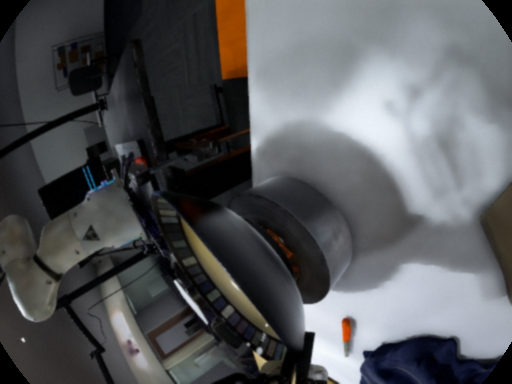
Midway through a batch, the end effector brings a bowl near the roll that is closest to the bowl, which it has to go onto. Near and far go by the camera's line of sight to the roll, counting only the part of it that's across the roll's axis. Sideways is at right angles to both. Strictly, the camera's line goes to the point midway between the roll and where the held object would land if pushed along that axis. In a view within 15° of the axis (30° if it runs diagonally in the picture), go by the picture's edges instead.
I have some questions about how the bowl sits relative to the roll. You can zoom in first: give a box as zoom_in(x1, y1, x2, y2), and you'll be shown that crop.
zoom_in(180, 124, 440, 384)
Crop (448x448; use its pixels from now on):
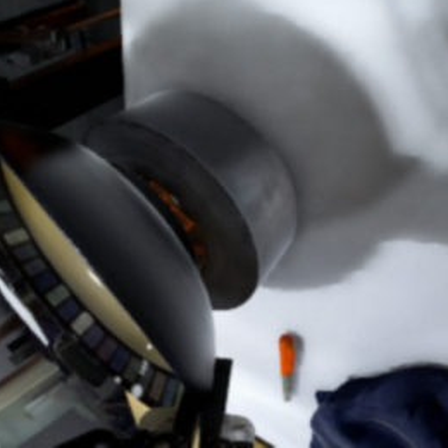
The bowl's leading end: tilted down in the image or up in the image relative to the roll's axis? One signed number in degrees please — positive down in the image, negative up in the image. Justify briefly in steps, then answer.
Leading end at (134, 228)
50 mm back along its center line: (67, 280)
If it were straight, that would be at (68, 280)
The difference has a component of 0.1 px up in the image
At about 1.87 px/mm, that's 0.1 / 1.87 = 0.1 mm
Its tail end leans asin(0.1 / 50) = 0° that way
=> 0
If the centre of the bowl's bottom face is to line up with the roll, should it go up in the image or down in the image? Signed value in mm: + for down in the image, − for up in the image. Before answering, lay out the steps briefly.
Leading end at (134, 228), roll at (155, 227)
Gap along the axis ≈ 15.7 mm
Pushed straight on, it lands at (152, 214)
Its miss has a component of 12.0 px up in the image
Scale that way ≈ 1.6 px/mm
Offset = 12.0 / 1.6 = 7.5 mm
=> 7.5
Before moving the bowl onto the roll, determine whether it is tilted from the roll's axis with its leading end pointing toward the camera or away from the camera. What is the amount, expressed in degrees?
1° toward
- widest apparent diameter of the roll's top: 232 px
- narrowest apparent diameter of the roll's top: 118 px
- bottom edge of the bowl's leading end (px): (187, 289)
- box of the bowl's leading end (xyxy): [82, 157, 200, 290]
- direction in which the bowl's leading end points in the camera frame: [0.71, -0.42, 0.56]
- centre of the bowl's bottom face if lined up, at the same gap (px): (138, 242)
